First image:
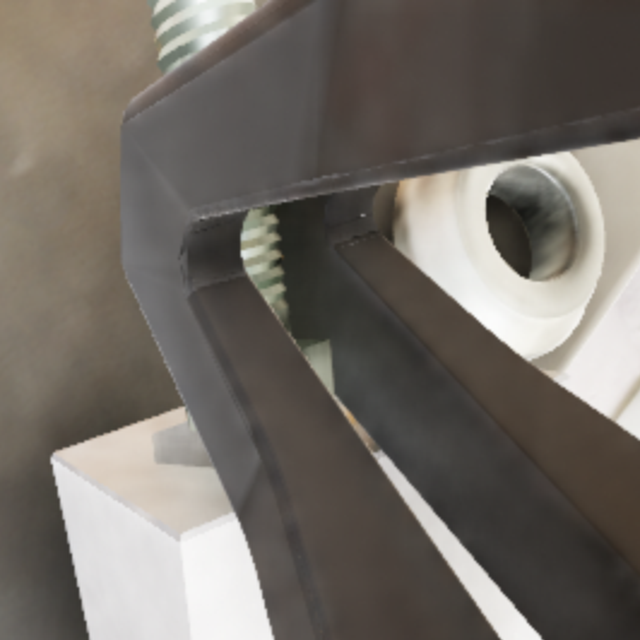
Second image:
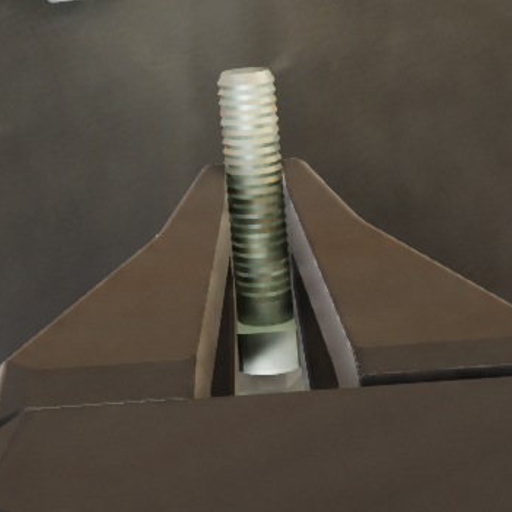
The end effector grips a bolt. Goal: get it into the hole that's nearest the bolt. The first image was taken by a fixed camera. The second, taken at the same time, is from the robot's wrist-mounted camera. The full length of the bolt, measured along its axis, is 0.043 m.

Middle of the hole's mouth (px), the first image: (220, 437)
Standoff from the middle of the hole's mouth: 3 mm
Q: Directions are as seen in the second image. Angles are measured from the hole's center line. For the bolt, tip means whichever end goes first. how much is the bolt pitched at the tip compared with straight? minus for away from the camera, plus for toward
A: +8°
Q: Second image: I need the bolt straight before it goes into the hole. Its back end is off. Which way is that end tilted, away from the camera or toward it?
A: Away from the camera.
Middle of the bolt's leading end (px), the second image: (269, 359)
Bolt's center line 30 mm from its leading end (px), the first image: (209, 67)
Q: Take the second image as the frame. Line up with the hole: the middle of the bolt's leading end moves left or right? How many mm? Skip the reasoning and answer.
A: Left, 2 mm
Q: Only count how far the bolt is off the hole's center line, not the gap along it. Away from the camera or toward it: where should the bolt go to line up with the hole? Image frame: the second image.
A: Away from it
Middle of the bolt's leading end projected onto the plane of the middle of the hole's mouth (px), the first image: (257, 440)
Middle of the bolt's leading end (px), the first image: (256, 414)
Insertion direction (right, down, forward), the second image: [0.08, 0.97, 0.21]
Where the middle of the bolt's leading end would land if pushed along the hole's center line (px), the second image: (270, 376)
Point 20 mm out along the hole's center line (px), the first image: (207, 235)
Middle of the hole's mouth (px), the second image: (256, 366)
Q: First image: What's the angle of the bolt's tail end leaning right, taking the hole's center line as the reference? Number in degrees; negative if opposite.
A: -5
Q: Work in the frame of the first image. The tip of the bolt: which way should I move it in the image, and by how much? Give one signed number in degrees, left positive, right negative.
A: 5°
